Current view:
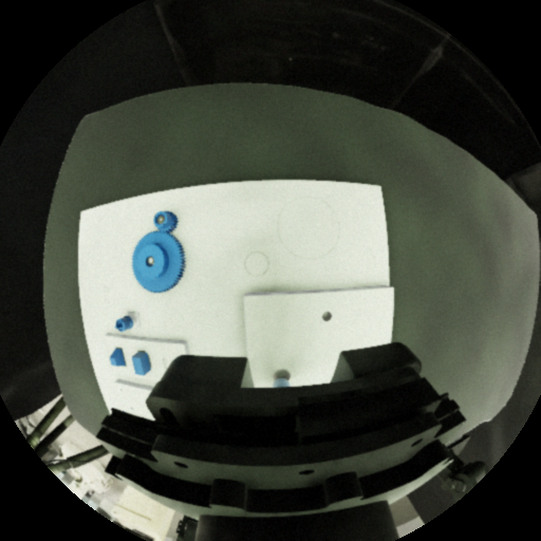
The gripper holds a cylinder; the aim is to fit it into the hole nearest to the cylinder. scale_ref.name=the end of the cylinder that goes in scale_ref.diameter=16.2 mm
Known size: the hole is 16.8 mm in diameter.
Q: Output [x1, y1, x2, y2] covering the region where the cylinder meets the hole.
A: [230, 340, 340, 450]
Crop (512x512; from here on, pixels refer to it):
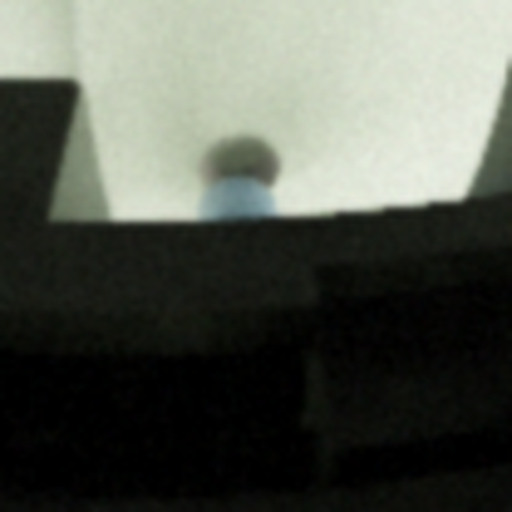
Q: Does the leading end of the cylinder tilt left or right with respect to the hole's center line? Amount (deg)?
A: Hard to tell from this view: probably between 19.0° left and 12.0° right. I'd look again from closer, or from another side.
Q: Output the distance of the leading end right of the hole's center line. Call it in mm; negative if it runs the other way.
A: -1.7
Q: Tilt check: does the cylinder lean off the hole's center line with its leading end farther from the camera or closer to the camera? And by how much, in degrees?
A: Can't tell exactly from this view: probably between 2.0° farther and 33.0° farther. I'd look again from closer, or from another side.
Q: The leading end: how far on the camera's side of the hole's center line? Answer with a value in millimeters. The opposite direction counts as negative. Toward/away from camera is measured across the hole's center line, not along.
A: -1.8
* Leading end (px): (237, 213)
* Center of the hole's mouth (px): (239, 169)
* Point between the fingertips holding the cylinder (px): (240, 251)
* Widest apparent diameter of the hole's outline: 81 px
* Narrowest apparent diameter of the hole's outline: 66 px
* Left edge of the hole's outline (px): (199, 174)
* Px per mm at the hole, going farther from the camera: 3.9
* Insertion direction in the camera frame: [-0.02, -0.01, 1.00]
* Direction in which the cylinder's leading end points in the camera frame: [0.02, 0.26, 0.96]
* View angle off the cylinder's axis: 17.1°
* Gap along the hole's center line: 14.4 mm
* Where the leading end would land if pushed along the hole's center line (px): (232, 177)
